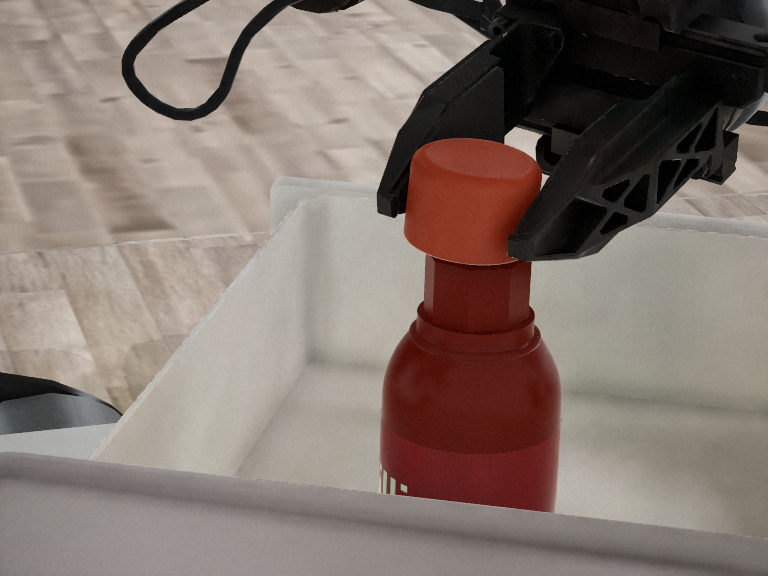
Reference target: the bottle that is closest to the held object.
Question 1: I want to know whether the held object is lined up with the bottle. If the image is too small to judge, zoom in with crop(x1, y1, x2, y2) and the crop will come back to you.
crop(380, 80, 630, 330)
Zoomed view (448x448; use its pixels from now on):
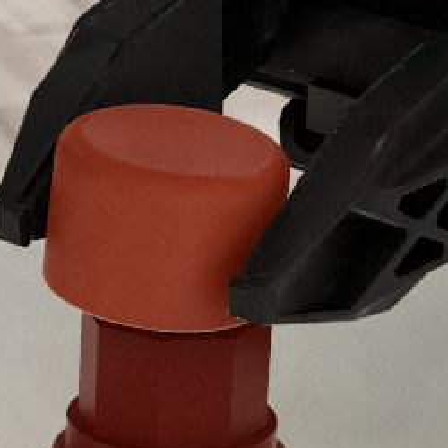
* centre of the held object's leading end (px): [157, 284]
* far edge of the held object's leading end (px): [160, 241]
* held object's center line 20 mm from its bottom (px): [175, 142]
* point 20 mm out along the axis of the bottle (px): [182, 163]
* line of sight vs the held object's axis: 67 degrees
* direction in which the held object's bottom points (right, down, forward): [-0.10, 0.91, 0.41]
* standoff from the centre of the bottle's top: 3 mm
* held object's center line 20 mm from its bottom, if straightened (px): [164, 138]
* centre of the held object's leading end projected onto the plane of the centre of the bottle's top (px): [156, 309]
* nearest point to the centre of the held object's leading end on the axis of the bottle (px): [176, 285]

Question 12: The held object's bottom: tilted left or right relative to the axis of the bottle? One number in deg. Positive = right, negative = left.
-4

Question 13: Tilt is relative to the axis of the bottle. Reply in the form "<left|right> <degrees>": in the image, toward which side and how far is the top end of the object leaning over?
right 4

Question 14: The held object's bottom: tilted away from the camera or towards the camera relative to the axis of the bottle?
away
